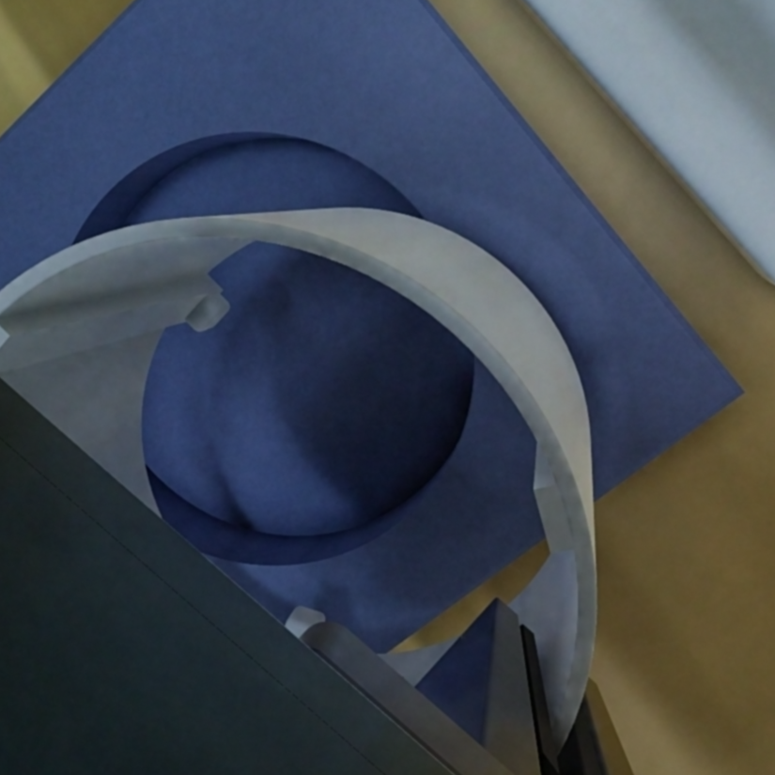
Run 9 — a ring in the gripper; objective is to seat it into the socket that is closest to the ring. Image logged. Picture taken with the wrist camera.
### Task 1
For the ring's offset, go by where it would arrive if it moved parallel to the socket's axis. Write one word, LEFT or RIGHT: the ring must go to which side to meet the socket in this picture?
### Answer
LEFT
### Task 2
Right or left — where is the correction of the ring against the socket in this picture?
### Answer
Left
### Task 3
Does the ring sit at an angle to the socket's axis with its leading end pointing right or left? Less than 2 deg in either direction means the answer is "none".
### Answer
none
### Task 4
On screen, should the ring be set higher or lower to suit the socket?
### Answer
higher
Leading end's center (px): (352, 445)
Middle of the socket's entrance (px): (255, 357)
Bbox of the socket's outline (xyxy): [51, 133, 472, 565]
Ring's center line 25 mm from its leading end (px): (313, 489)
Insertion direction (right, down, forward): [0.15, -0.17, 0.97]
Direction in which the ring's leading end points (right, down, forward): [0.16, -0.18, 0.97]
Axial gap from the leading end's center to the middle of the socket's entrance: 15.3 mm
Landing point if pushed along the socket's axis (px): (370, 425)
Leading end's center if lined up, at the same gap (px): (227, 371)
